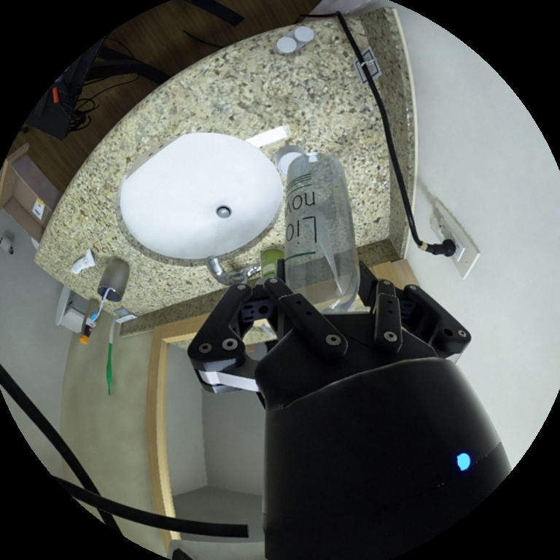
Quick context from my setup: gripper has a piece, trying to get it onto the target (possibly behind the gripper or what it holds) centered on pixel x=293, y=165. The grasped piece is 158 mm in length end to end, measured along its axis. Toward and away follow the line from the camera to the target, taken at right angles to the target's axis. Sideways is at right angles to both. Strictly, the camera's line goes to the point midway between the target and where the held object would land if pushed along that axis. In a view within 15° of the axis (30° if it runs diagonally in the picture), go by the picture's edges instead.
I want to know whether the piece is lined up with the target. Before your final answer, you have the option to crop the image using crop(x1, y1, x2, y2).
crop(270, 120, 430, 280)
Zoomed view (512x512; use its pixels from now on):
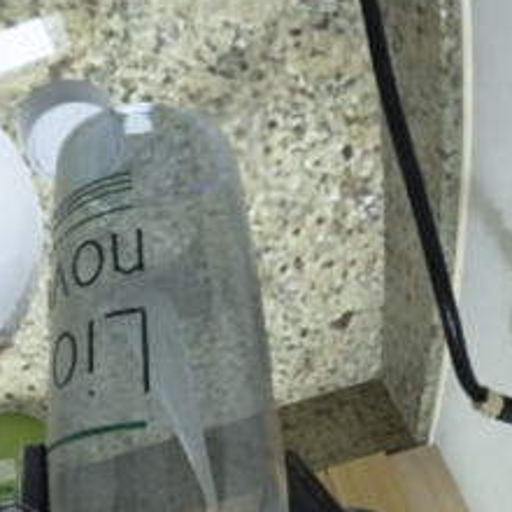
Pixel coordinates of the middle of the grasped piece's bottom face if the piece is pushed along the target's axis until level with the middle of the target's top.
(130, 134)
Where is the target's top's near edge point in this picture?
(55, 105)
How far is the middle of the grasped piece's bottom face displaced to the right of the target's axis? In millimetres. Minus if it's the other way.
18
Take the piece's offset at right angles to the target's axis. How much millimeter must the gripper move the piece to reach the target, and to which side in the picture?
18 mm to the left
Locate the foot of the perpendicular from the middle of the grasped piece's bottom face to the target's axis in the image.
(86, 173)
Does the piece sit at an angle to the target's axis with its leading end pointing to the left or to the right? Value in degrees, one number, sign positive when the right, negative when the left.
16
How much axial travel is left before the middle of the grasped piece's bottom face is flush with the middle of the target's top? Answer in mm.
21 mm
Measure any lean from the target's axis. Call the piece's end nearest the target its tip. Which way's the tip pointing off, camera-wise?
Toward the camera.
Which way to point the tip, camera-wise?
Away from the camera.
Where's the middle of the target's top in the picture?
(76, 146)
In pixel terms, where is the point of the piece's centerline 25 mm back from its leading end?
(151, 224)
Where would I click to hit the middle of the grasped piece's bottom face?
(145, 160)
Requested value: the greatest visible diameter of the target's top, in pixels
100
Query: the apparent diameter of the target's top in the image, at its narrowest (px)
87
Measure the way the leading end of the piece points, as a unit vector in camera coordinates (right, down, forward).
[0.02, -0.98, 0.19]
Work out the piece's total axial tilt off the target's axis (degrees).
25
